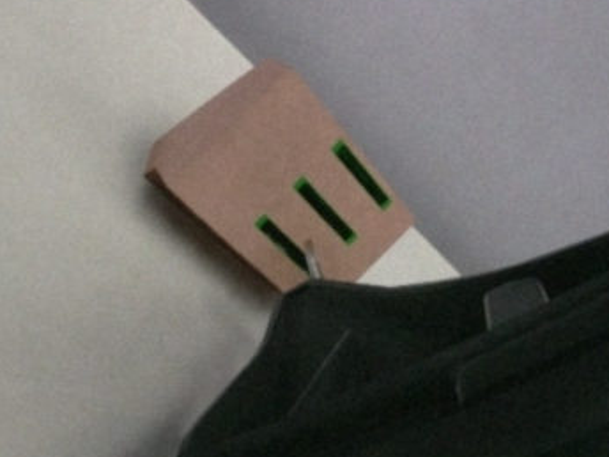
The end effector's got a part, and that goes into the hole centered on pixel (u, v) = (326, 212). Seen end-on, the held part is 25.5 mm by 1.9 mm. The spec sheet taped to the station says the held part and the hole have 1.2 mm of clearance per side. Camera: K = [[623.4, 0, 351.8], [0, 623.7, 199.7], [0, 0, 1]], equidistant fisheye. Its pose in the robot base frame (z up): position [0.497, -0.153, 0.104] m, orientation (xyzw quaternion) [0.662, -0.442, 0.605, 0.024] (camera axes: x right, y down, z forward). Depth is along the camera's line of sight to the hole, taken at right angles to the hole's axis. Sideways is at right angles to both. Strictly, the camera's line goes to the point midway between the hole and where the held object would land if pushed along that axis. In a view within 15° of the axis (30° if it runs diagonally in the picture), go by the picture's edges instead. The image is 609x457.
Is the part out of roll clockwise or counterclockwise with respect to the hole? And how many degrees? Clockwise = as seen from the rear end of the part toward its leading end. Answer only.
Clockwise, 23 deg
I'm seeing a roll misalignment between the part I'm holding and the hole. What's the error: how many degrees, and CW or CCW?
23° CW
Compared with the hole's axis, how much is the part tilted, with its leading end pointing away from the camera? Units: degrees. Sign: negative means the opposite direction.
12
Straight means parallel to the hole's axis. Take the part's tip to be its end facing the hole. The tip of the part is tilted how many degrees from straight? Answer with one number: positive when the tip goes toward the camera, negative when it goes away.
-12°
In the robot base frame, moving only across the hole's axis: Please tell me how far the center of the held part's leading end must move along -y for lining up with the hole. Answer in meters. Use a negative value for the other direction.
-0.006
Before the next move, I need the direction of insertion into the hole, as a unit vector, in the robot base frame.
[0.91, 0.00, -0.42]
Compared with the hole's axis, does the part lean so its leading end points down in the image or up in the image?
Up
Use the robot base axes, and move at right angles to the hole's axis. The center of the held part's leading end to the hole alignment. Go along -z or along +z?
+z
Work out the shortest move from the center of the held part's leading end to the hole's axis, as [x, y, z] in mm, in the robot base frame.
[6.0, 5.8, 12.9]
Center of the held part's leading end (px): [316, 264]
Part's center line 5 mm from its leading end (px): [318, 272]
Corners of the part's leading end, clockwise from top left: [304, 238], [310, 236], [328, 289], [323, 291]
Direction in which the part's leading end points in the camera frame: [-0.11, -0.42, 0.90]
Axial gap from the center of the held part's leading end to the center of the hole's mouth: 0.008 m
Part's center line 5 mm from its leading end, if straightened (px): [323, 271]
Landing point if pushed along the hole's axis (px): [306, 254]
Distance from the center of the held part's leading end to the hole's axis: 0.015 m
